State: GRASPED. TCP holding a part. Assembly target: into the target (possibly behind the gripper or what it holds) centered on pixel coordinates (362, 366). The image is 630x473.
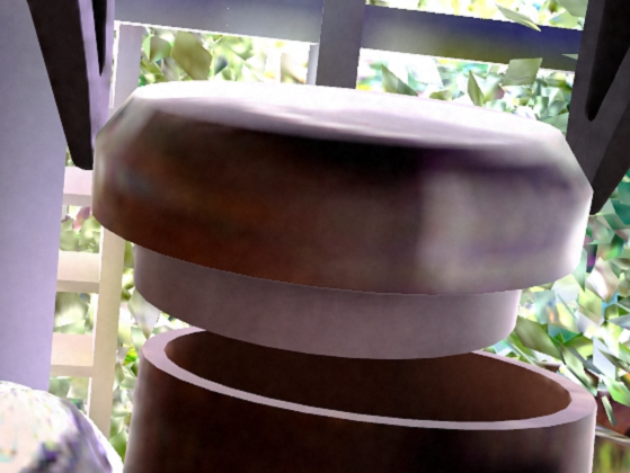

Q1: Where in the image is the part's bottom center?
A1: [321, 291]
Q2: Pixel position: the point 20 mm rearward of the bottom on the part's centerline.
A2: [335, 179]
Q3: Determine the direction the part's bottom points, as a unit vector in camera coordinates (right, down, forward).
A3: [-0.08, 0.95, 0.29]
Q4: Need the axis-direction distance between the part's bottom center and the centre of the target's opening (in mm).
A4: 13
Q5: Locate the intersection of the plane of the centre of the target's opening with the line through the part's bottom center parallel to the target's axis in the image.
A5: [313, 366]
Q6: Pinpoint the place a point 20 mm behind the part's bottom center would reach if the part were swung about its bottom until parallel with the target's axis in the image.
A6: [334, 177]
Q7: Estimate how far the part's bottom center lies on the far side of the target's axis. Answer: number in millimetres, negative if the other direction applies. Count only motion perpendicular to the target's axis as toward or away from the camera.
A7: -5
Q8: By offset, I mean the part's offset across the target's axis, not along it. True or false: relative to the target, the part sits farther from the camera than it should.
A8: False
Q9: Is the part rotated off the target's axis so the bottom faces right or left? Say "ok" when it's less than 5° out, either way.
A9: ok
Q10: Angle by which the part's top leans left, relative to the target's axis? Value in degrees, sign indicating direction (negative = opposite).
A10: -1
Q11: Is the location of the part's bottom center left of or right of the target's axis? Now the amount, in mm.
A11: 9 mm left
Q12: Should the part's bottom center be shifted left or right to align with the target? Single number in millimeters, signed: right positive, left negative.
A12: 9
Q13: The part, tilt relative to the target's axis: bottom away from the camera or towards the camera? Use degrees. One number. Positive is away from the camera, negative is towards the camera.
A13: 9
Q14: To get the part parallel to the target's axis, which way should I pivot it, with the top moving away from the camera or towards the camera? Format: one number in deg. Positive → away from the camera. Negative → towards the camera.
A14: 9
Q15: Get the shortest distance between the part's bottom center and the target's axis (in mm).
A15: 10
